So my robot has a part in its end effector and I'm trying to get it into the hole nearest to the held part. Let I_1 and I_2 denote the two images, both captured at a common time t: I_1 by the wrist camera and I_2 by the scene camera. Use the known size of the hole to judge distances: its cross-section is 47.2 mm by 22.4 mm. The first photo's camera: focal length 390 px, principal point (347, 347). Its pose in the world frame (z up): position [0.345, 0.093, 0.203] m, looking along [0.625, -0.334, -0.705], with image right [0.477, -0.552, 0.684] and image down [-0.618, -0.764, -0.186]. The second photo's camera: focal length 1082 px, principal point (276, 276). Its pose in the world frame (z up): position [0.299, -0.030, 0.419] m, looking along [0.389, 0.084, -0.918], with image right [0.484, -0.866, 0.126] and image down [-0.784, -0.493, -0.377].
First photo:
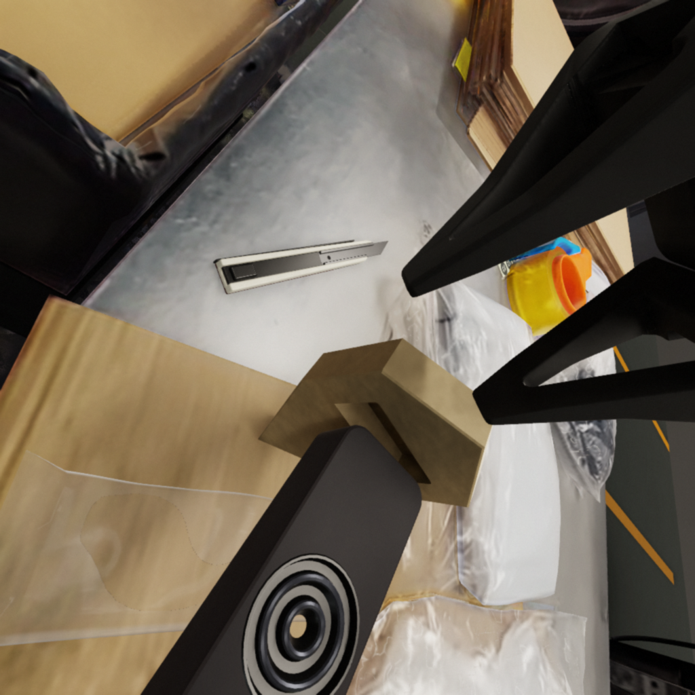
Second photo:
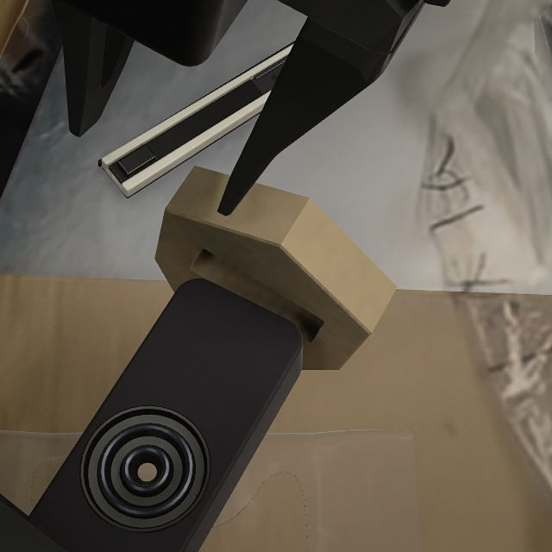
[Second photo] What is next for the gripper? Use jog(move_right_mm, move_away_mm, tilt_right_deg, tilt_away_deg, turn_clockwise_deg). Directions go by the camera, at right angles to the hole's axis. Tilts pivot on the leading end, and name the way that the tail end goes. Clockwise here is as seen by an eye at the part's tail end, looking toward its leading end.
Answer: jog(-1.5, -1.9, 0, 1, 12)
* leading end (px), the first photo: (376, 456)
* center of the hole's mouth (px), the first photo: (383, 444)
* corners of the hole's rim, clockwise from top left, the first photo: (334, 403), (377, 401), (432, 484), (389, 479)
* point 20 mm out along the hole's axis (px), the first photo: (361, 486)
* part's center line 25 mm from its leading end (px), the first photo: (348, 511)
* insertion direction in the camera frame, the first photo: [0.48, -0.62, 0.63]
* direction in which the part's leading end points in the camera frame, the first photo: [0.46, -0.62, 0.64]
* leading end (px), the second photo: (251, 311)
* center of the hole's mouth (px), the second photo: (255, 294)
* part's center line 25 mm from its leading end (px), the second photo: (211, 374)
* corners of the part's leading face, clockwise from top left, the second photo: (199, 272), (303, 323), (301, 349), (202, 299)
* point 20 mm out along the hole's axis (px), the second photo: (224, 345)
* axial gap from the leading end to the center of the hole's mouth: 5.0 mm
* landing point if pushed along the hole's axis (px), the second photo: (258, 299)
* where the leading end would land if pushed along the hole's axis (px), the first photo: (381, 446)
